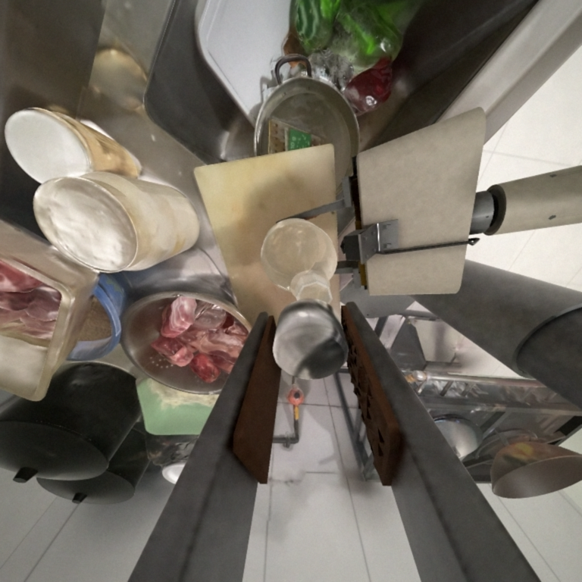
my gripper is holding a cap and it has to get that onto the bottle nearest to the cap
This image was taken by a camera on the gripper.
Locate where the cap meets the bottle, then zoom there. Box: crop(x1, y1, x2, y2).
crop(250, 260, 400, 410)
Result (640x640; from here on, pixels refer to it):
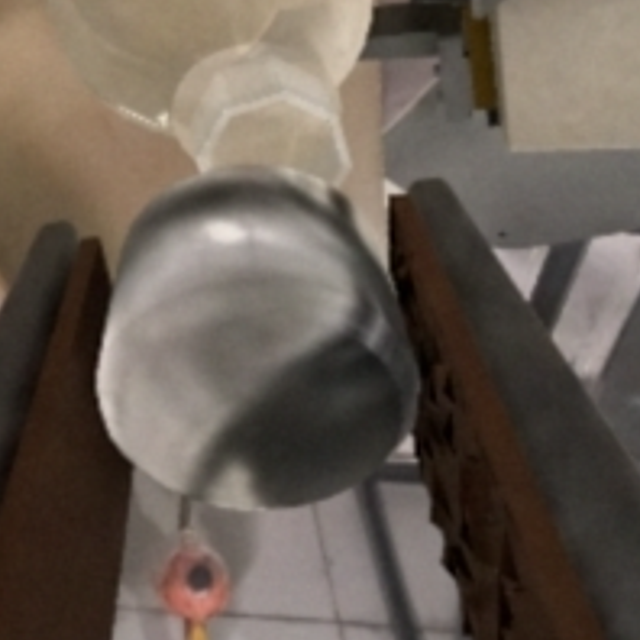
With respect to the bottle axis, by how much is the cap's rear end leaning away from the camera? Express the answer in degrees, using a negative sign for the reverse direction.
3
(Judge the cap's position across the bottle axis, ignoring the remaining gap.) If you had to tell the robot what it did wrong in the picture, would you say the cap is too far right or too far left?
I'd say it's too far left.
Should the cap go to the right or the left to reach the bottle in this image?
The right
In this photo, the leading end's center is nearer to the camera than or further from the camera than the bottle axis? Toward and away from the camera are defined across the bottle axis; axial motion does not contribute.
Nearer
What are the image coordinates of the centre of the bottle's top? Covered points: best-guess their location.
[275, 164]
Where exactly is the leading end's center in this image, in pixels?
[249, 276]
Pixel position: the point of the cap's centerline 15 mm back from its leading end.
[255, 378]
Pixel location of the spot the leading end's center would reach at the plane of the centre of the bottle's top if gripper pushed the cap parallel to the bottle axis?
[223, 142]
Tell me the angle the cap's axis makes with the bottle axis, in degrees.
7
